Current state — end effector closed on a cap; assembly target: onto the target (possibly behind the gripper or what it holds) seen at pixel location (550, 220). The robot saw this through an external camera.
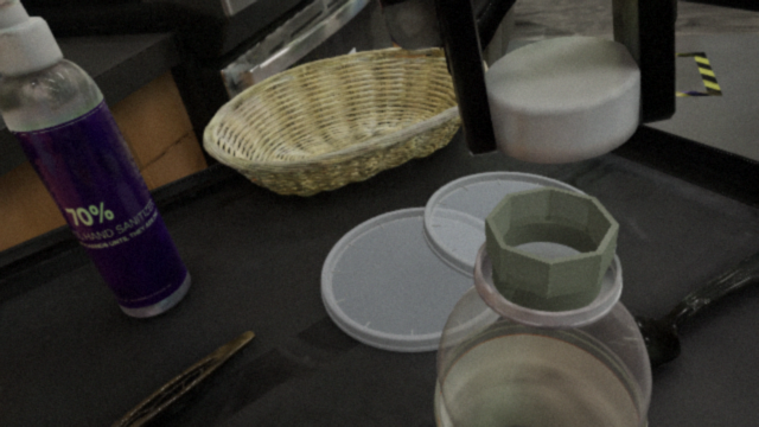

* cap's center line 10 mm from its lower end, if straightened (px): [562, 82]

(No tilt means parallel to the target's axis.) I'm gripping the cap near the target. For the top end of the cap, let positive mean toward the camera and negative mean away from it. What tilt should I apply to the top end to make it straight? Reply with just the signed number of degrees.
-6

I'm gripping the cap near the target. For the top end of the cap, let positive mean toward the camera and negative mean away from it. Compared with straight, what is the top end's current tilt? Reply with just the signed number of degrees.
6
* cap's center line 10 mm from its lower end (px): [558, 84]

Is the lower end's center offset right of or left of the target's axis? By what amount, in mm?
1 mm right

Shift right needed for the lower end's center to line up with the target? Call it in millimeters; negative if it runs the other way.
-1
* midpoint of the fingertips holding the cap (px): [561, 130]
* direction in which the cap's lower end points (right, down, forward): [0.26, 0.73, 0.63]
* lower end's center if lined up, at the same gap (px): [554, 164]
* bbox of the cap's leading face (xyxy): [487, 84, 639, 165]
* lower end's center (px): [559, 121]
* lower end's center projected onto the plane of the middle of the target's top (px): [555, 174]

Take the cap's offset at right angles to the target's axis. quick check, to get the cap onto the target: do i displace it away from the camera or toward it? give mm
toward the camera, 20 mm

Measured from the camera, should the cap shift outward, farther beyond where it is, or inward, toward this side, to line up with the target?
Inward
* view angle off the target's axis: 52°

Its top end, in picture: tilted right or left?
left

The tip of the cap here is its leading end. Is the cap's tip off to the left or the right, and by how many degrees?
The right, 6°
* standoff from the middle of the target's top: 15 mm
